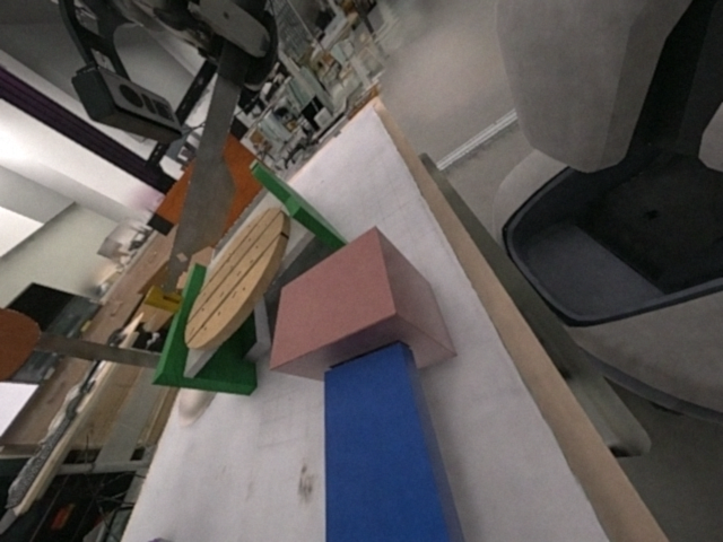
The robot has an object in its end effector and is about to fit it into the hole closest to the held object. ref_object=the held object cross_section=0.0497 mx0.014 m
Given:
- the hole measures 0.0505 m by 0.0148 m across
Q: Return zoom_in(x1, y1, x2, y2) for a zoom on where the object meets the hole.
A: zoom_in(240, 212, 570, 542)
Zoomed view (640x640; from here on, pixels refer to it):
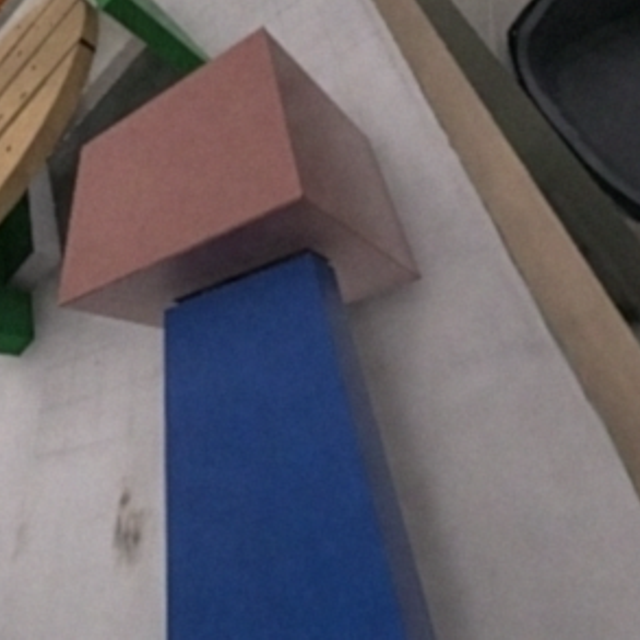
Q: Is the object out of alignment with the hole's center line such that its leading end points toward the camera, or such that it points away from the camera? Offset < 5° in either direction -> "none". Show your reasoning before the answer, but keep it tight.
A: If it were straight, the object would be seen about 71° from end-on
It's seen about 71° from end-on
Its back end leans 71 - 71 = 0°
Final answer: none
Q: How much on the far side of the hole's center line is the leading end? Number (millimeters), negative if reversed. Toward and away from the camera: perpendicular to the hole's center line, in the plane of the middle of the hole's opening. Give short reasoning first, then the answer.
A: Leading end at (245,289), hole at (247,281)
Gap along the axis ≈ 4.3 mm
Pushed straight in, it lands at (243,273)
Its miss has a component of 8.3 px toward the camera
Scale that way ≈ 1.24 px/mm
Offset = 8.3 / 1.24 = 6.7 mm
Final answer: -6.7
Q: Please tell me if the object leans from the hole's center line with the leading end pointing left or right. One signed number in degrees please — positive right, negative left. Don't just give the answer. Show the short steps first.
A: Leading end at (245,289)
50 mm back along its center line: (277,533)
If it were straight, that would be at (273,534)
The difference has a component of 4.6 px right
At about 4.83 px/mm, that's 4.6 / 4.83 = 1.0 mm
Its back end leans asin(1.0 / 50) = 1° that way, so its leading end points left
Final answer: -1
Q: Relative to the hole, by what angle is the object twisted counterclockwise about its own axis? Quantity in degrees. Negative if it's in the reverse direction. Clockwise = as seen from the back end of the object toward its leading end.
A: -3
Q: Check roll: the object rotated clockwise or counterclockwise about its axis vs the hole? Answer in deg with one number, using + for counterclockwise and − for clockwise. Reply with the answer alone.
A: -3
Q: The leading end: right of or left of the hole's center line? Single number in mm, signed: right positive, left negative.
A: -1.0
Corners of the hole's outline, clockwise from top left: (169,300), (306,246), (332,260), (200,309)
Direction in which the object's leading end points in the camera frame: [-0.12, -0.74, 0.66]
